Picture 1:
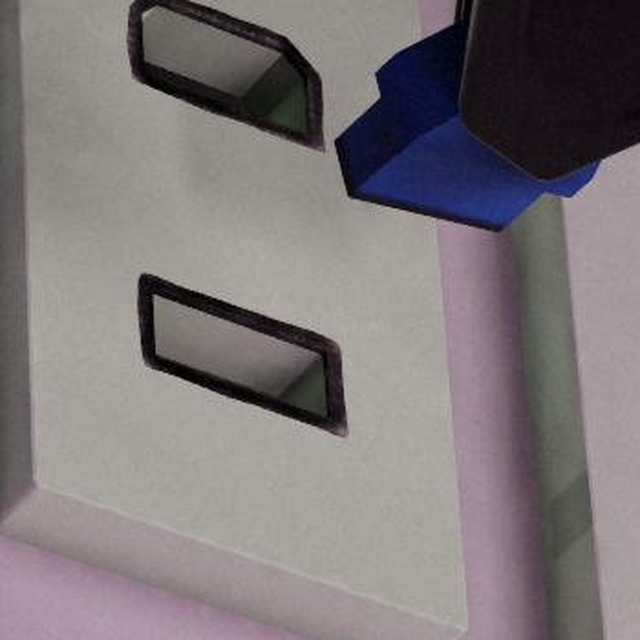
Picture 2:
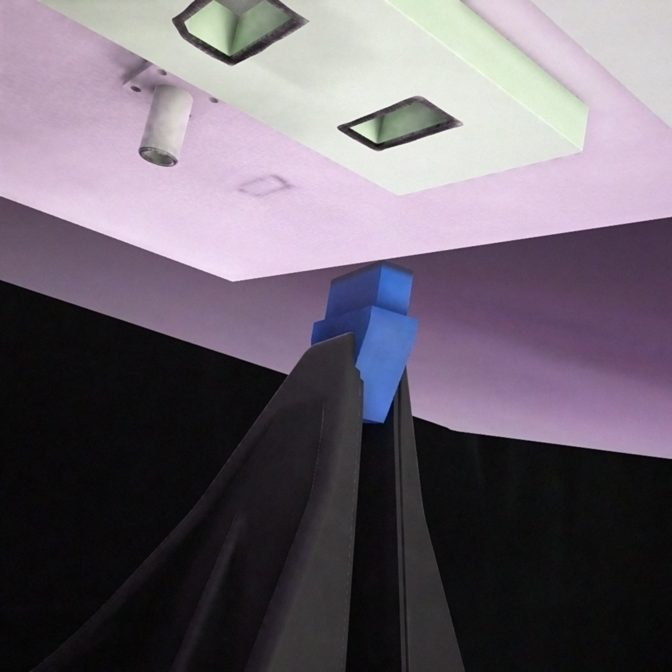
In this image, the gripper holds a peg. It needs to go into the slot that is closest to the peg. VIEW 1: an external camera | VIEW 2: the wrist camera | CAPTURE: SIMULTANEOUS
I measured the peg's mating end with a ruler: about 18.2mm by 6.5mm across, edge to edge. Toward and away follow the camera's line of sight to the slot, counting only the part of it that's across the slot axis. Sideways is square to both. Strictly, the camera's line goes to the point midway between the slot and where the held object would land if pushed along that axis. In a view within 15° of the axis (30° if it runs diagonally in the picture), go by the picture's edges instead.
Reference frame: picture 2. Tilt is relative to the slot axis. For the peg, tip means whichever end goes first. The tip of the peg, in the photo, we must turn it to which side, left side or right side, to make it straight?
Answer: right

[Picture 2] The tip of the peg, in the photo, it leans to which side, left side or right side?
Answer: left
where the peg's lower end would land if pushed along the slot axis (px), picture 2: (399, 126)

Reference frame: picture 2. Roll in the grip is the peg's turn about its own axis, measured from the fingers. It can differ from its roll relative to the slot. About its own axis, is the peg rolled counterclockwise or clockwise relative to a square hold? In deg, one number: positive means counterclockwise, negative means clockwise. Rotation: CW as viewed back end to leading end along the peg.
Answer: 14
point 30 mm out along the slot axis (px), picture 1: (414, 179)
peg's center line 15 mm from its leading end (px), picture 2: (357, 355)

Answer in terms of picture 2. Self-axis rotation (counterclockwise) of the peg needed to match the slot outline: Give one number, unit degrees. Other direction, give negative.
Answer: -11

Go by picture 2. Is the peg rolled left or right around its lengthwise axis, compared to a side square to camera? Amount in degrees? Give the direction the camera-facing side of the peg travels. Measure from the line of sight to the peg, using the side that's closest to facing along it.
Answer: right, 29°
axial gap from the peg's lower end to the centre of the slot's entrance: 29.6 mm
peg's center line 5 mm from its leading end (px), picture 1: (449, 157)
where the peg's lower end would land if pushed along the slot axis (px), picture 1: (247, 358)
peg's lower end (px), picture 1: (417, 186)
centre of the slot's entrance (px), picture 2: (396, 126)
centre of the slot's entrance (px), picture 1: (242, 353)
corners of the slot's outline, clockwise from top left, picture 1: (151, 287), (327, 350), (332, 420), (155, 357)
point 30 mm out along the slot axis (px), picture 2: (366, 277)
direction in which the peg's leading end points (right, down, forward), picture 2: [0.16, -0.96, 0.22]

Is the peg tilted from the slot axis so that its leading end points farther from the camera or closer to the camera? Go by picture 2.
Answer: farther
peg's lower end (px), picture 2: (370, 275)
